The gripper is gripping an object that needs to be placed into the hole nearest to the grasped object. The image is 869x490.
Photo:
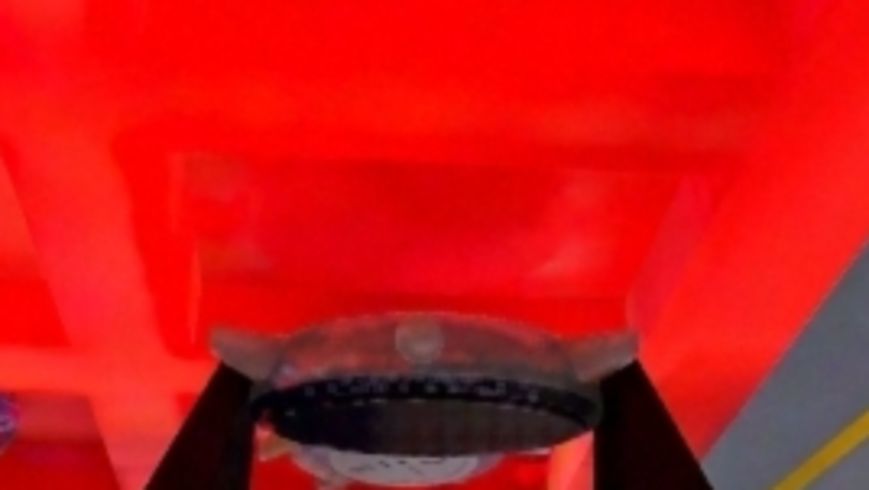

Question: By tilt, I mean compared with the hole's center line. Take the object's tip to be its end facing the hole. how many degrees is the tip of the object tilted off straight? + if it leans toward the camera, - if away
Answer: +10°
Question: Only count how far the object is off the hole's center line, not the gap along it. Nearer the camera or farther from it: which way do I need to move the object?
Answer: Farther from it.
